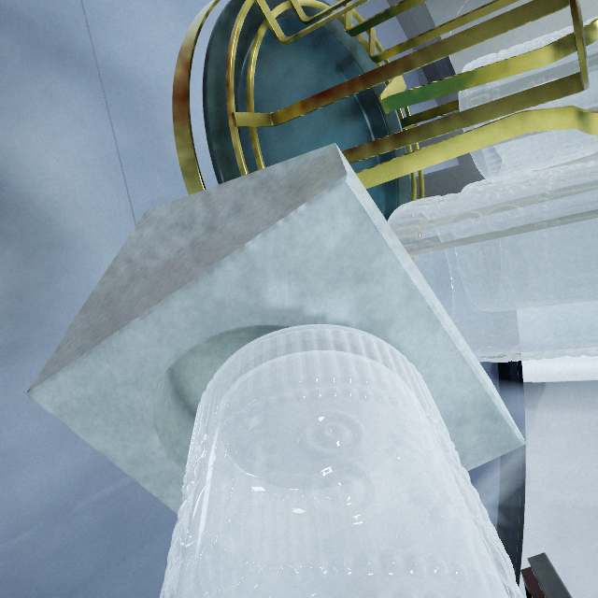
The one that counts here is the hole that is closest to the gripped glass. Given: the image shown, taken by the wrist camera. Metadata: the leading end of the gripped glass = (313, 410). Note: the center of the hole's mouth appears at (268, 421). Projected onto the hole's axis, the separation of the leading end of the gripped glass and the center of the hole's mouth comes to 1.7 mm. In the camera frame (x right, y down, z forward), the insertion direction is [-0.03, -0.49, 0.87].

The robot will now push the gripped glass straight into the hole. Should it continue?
No. Shift the gripped glass 14.3 mm left and 5.5 mm away from the camera. Then push it straight in.

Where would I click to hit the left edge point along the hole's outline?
(154, 423)

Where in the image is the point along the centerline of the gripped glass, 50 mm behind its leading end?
(330, 561)

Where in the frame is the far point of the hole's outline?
(271, 498)

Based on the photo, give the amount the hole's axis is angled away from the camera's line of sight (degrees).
43°

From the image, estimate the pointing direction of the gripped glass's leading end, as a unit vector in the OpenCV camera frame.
[-0.06, -0.52, 0.85]

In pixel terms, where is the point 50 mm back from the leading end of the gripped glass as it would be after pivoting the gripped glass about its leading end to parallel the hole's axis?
(323, 557)
